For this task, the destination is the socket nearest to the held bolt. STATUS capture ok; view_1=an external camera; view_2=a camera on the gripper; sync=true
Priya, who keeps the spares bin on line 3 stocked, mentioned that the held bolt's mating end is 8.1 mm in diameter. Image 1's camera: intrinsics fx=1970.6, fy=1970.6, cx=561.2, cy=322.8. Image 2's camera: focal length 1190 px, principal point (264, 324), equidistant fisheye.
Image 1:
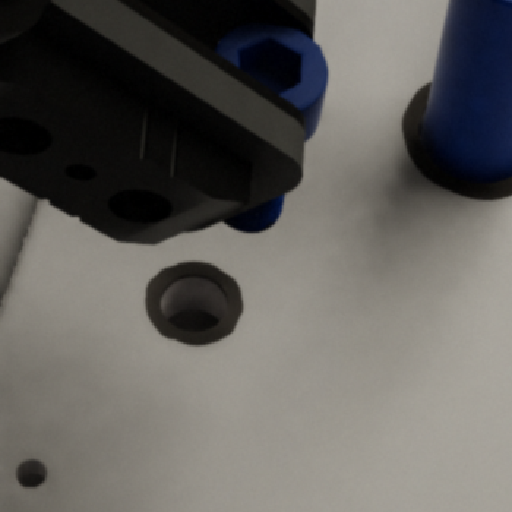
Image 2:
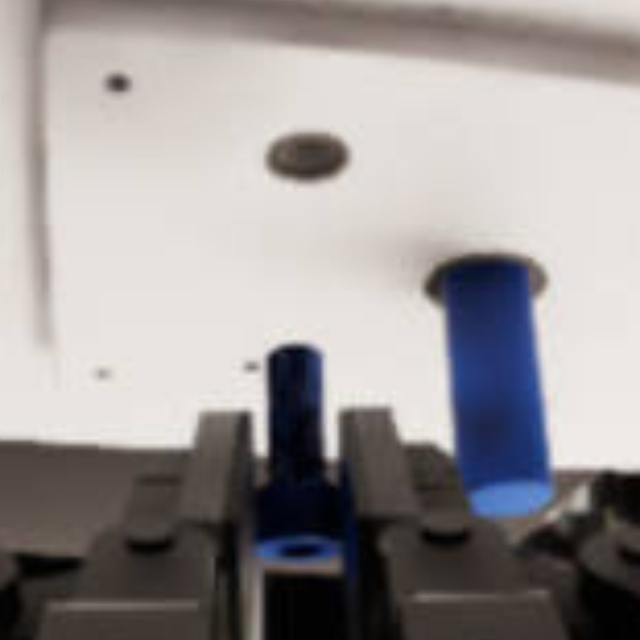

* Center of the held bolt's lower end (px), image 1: (247, 206)
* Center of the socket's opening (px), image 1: (194, 302)
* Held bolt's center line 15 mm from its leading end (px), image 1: (259, 136)
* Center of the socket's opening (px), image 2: (308, 158)
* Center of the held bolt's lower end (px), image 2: (294, 354)
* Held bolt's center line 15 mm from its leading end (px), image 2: (296, 455)
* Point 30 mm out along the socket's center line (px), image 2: (311, 336)
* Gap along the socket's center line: 29.5 mm
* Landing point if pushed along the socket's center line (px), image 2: (292, 182)
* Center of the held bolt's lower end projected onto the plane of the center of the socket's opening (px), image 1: (239, 322)
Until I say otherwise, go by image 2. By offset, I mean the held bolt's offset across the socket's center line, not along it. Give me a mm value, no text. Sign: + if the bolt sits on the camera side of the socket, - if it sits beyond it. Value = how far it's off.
-6.1
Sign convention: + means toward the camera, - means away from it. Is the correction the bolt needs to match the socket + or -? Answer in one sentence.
The correction is +.
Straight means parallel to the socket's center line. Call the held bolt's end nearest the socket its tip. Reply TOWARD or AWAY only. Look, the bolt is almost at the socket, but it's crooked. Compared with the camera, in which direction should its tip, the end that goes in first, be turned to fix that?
AWAY
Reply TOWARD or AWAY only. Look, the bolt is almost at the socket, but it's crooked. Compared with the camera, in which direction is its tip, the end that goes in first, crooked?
TOWARD
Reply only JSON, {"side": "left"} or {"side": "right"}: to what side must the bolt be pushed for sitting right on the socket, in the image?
{"side": "right"}
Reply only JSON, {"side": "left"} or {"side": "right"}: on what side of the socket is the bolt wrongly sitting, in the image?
{"side": "left"}
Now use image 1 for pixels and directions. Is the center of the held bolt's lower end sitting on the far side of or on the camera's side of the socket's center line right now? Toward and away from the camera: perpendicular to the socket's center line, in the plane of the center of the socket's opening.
Camera's side
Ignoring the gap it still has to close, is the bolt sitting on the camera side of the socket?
Yes
